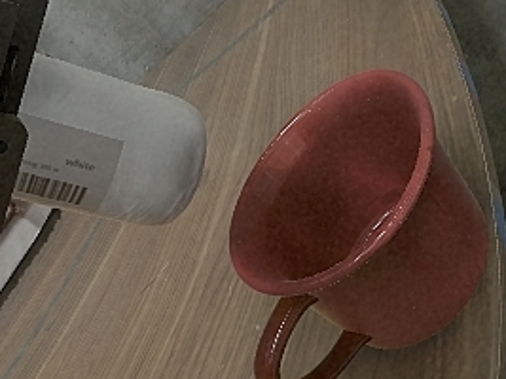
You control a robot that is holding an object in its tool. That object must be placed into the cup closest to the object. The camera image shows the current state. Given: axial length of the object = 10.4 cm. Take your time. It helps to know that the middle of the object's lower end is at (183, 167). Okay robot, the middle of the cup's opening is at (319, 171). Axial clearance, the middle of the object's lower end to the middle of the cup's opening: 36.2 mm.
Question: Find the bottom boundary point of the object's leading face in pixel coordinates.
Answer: (164, 216)
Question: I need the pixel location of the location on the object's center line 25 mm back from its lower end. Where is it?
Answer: (121, 152)
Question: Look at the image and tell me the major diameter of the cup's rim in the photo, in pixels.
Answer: 243 px
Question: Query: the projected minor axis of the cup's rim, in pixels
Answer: 135 px
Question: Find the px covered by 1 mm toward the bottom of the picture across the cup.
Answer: 2.8
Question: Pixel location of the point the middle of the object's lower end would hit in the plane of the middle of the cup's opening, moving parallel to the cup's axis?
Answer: (246, 218)
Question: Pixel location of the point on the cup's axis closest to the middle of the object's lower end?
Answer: (254, 111)
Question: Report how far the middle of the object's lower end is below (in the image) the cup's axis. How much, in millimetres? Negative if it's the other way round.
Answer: 31.0
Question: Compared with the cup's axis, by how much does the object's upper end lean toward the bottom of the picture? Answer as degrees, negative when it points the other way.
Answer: 22.0
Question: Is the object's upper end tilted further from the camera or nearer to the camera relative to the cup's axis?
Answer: nearer
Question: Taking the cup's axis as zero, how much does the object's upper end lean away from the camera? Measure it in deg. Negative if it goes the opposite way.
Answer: -5.4
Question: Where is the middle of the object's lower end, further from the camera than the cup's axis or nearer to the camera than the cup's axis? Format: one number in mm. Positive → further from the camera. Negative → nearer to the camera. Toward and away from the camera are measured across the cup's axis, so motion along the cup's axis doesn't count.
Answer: 18.7
